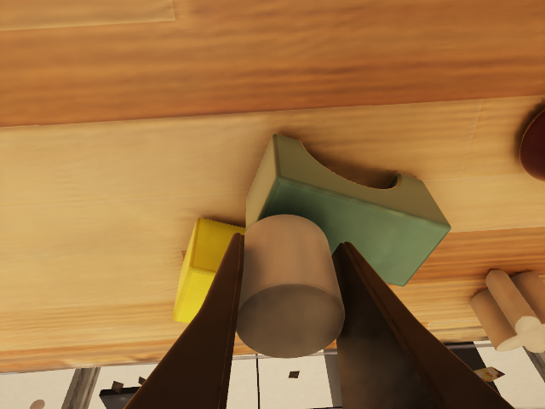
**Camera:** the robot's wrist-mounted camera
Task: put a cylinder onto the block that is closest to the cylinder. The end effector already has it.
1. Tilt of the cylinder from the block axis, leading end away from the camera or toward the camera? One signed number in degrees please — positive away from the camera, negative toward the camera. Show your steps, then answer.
Leading end at (283, 250)
20 mm back along its center line: (287, 296)
If it were straight, that would be at (288, 300)
The difference has a component of 3.8 px toward the camera
At about 2.43 px/mm, that's 3.8 / 2.43 = 1.6 mm
Its back end leans asin(1.6 / 20) = 5° that way, so its leading end points away from the camera
=> 5
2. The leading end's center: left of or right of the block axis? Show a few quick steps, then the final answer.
Leading end at (283, 250), block at (348, 239)
Gap along the axis ≈ 2.7 mm
Pushed straight on, it lands at (282, 244)
Its miss has a component of 65.8 px left
Scale that way ≈ 3.11 px/mm
Offset = 65.8 / 3.11 = 21.2 mm
=> Left
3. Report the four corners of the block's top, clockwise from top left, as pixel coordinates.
(277, 176), (454, 228), (404, 289), (244, 251)
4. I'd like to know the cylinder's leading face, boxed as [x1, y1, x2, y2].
[238, 212, 328, 284]
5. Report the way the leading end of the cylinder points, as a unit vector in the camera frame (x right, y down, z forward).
[-0.03, -0.53, 0.85]
